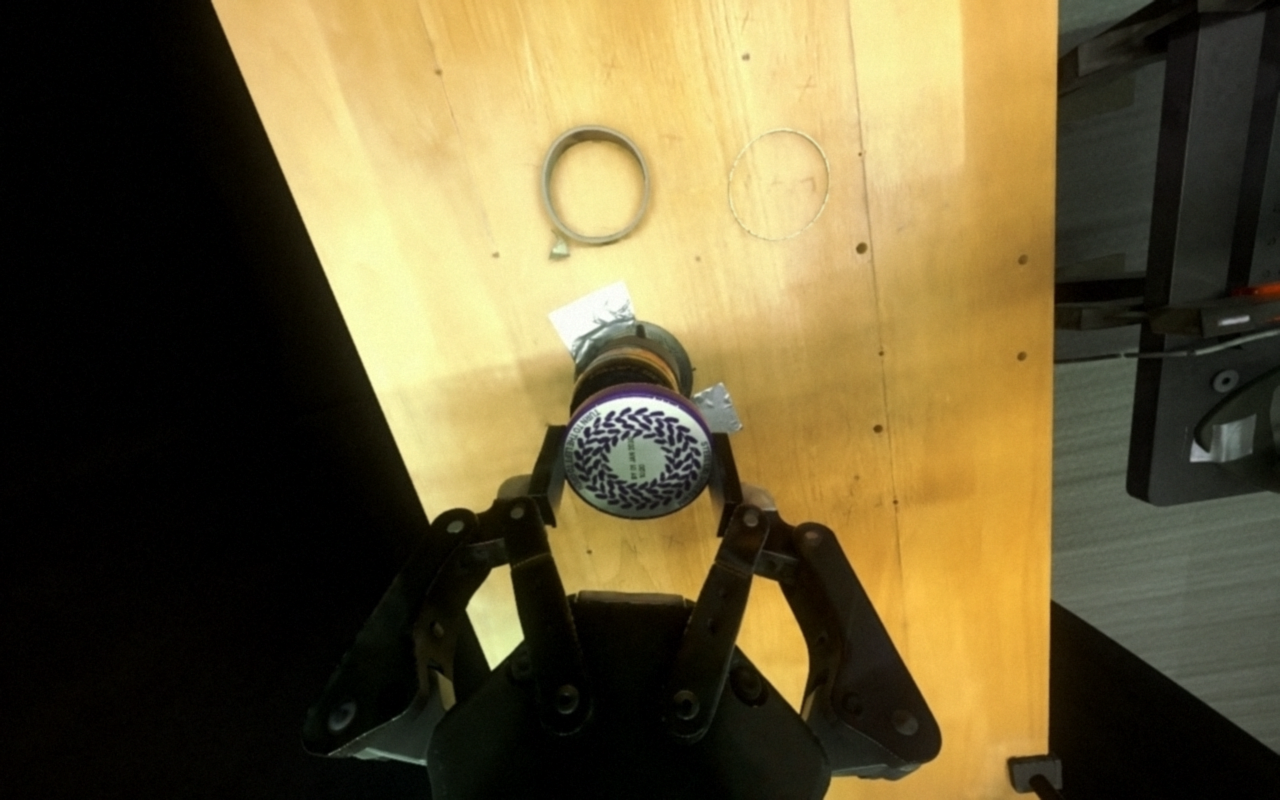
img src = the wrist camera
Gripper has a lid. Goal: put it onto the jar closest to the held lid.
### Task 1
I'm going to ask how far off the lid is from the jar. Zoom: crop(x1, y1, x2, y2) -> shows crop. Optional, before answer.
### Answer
crop(540, 310, 800, 570)
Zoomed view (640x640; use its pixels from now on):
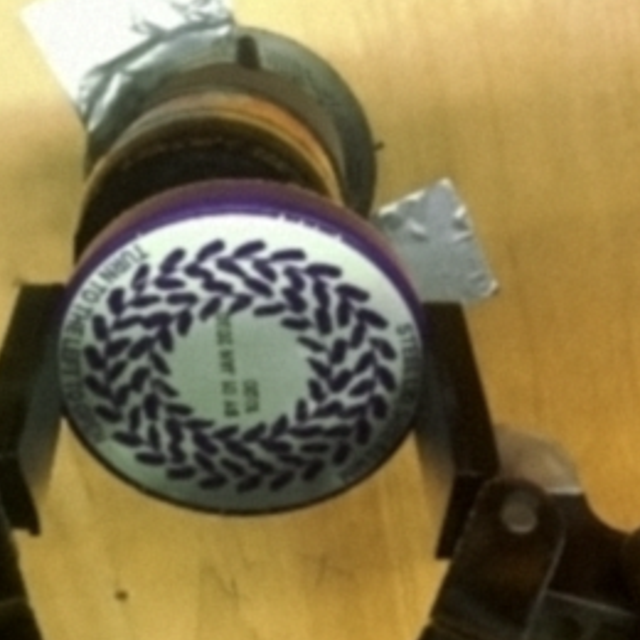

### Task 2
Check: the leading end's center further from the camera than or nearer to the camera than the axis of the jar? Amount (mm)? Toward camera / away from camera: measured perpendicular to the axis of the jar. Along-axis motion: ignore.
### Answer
2.5 mm nearer

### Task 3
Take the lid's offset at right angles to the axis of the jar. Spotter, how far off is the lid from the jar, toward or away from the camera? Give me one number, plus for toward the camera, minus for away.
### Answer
+2.5 mm

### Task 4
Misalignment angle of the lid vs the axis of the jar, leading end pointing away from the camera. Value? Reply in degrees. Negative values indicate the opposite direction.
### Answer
-13

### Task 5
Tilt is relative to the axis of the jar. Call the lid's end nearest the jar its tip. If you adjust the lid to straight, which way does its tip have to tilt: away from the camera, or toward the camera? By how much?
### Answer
Away from the camera, 13 degrees

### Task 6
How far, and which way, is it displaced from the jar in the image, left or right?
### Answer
9.9 mm right
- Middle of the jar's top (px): [200, 280]
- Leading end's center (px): [240, 343]
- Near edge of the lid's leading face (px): [271, 179]
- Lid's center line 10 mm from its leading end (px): [239, 376]
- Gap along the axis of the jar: 40.7 mm
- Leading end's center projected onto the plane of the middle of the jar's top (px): [246, 277]
